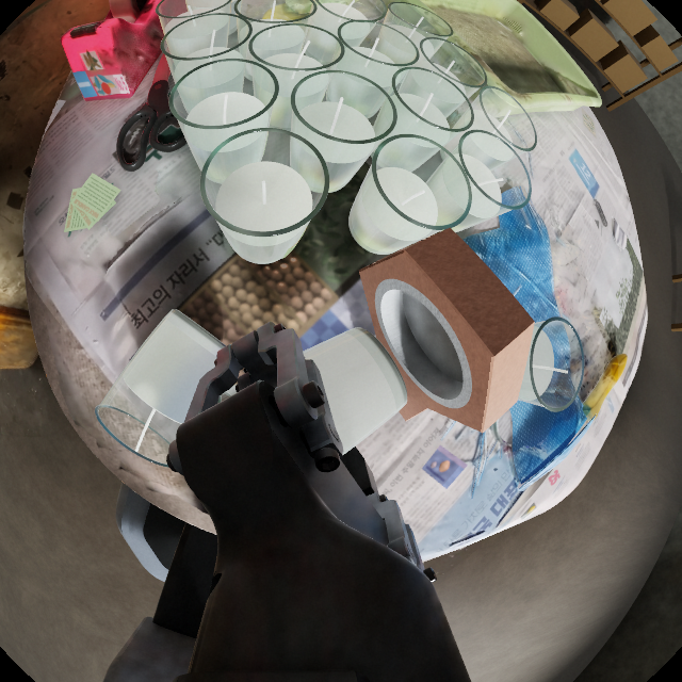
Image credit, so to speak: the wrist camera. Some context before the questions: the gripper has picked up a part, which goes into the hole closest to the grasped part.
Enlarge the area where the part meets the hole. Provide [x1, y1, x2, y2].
[300, 240, 520, 460]
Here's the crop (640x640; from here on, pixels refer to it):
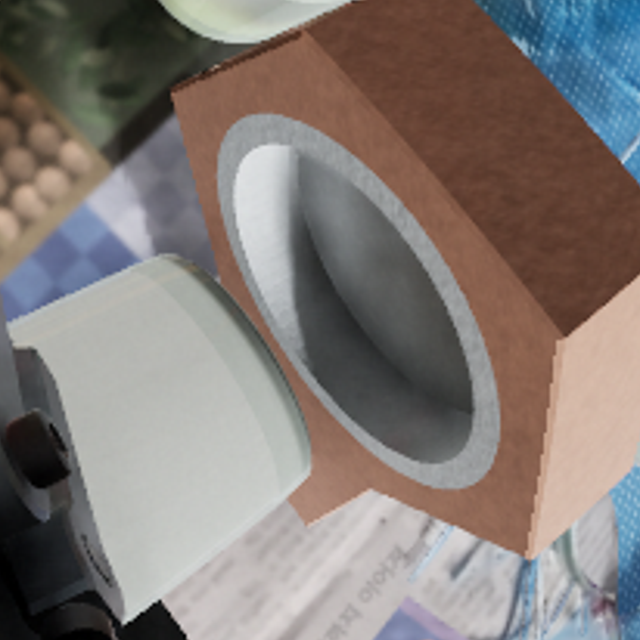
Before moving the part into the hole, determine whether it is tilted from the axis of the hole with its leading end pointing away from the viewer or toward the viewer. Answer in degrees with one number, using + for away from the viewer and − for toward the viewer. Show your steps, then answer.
If it were straight, the part would be seen about 73° from end-on
It's seen about 74° from end-on
Its back end leans 74 - 73 = 1° away from the viewer, so its leading end points toward the viewer
So: -1
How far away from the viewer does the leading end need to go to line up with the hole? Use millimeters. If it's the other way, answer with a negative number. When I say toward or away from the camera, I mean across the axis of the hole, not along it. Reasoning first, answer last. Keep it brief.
Leading end at (235, 366), hole at (343, 310)
Gap along the axis ≈ 9.3 mm
Pushed straight in, it lands at (272, 342)
Its miss has a component of 75.8 px away from the viewer
Scale that way ≈ 2.01 px/mm
Offset = 75.8 / 2.01 = 37.7 mm
So: -37.7
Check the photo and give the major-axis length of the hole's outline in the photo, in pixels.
368 px
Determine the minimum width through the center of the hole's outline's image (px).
154 px
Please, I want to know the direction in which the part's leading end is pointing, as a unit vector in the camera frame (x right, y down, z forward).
[0.84, -0.50, 0.21]
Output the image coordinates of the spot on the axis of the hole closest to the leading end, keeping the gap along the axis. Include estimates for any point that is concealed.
(299, 340)
